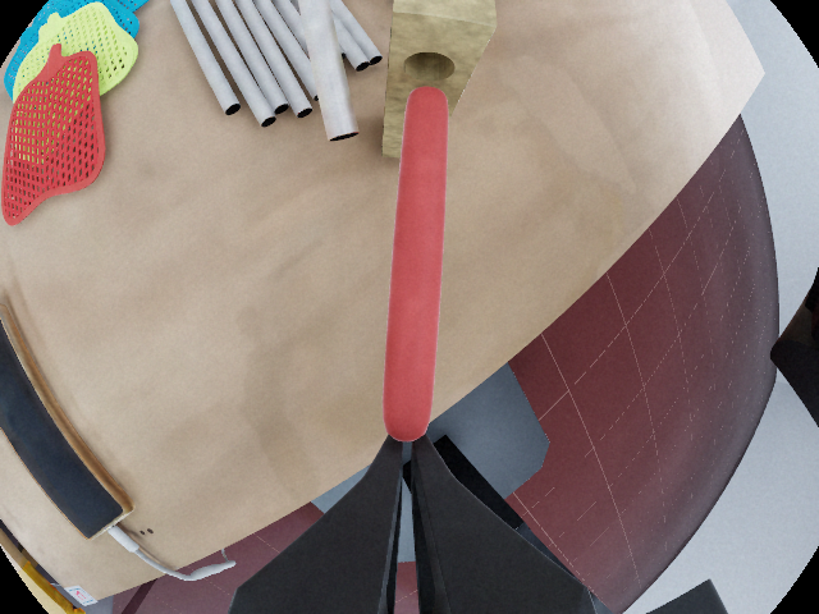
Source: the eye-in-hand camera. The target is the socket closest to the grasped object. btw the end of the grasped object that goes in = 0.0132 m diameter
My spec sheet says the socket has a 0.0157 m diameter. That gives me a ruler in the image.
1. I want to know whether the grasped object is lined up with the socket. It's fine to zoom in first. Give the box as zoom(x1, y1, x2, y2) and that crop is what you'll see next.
zoom(300, 0, 550, 250)
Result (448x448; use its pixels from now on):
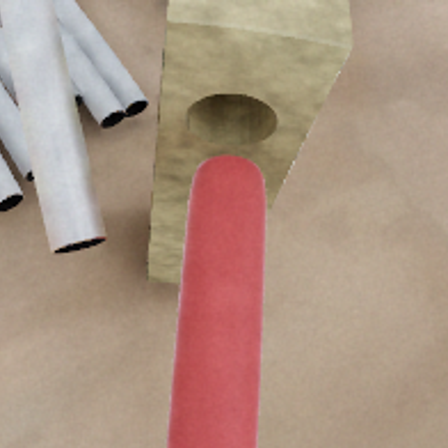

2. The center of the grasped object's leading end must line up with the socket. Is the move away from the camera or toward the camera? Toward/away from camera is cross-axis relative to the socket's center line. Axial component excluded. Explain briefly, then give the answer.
Leading end at [229, 172], socket at [231, 121]
Gap along the axis ≈ 7.7 mm
Pushed straight in, it lands at [230, 138]
Its miss has a component of 17.6 px away from the camera
Scale that way ≈ 3.19 px/mm
Offset = 17.6 / 3.19 = 5.5 mm
=> Toward

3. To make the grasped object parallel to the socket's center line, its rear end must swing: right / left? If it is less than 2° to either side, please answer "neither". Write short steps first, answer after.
Leading end at [229, 172]
30 mm back along its center line: [219, 325]
If it were straight, that would be at [222, 329]
The difference has a component of 2.6 px left
At about 6.34 px/mm, that's 2.6 / 6.34 = 0.4 mm
Its rear end leans asin(0.4 / 30) = 1° that way, so its leading end points right
=> neither

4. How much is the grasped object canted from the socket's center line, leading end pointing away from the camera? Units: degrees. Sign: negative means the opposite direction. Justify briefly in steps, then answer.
If it were straight, the grasped object would be seen about 57° from end-on
It's seen about 54° from end-on
Its rear end leans 57 - 54 = 3° toward the camera, so its leading end points away from the camera
=> 3
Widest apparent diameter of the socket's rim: 93 px
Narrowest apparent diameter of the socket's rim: 52 px
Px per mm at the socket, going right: 5.9
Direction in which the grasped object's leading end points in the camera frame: [0.07, -1.00, -0.01]
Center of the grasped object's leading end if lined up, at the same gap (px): [229, 155]
